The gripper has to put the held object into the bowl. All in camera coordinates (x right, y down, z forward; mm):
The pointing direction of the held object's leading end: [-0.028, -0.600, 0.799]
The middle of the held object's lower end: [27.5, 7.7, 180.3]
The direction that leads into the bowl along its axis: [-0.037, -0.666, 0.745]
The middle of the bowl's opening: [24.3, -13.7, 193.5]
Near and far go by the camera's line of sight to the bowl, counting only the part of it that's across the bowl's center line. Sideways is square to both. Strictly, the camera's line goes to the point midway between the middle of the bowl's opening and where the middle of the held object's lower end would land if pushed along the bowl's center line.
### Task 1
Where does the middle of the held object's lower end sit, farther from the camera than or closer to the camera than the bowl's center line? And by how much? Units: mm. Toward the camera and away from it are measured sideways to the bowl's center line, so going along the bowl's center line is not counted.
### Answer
8 mm farther
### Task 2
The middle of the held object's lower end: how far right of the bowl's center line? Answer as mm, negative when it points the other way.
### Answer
+1
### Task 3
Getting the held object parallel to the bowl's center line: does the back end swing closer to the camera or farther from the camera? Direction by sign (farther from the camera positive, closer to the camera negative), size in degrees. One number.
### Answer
+5
